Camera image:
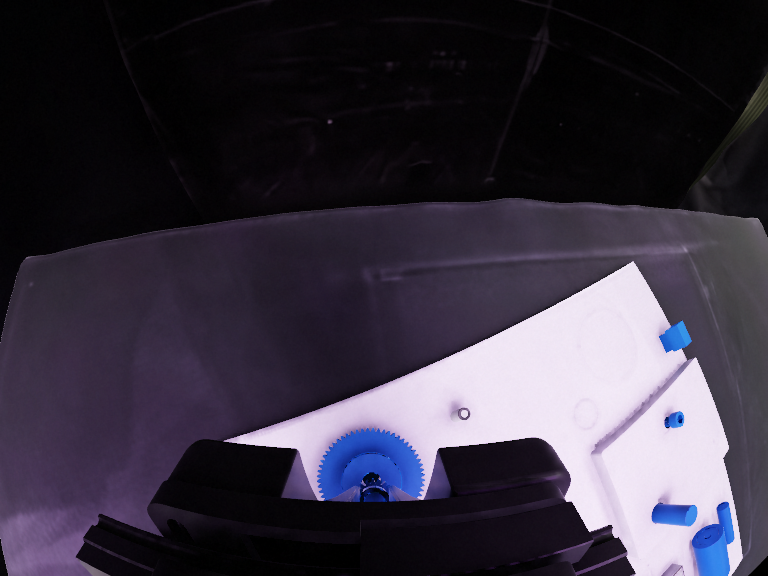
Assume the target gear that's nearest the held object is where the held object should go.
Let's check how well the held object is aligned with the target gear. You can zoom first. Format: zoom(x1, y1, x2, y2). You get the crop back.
zoom(300, 406, 470, 576)
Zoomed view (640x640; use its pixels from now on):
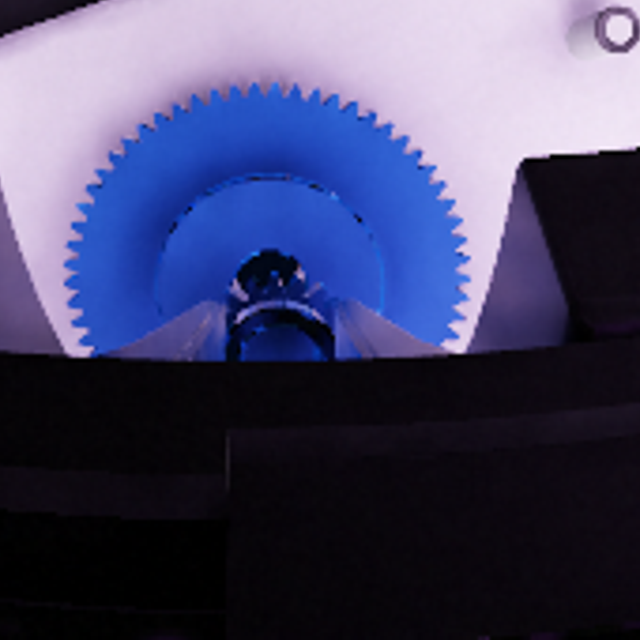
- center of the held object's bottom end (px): [278, 345]
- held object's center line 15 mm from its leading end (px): [279, 359]
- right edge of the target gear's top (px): [385, 284]
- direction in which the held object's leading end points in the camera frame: [-0.04, 0.48, 0.88]
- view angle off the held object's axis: 7 degrees
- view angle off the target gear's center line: 7 degrees

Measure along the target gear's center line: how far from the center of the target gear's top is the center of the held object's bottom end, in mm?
Unclear from nearly end-on: about 0 to 13 mm. A side view would settle it.
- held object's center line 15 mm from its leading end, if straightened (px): [282, 364]
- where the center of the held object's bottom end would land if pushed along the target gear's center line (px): [276, 337]

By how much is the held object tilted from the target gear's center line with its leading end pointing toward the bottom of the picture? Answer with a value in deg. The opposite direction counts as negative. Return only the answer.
+3

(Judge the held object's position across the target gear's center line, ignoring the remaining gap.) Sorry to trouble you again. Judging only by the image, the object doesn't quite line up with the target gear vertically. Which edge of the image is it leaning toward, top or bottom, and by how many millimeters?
Bottom, 8.0 mm
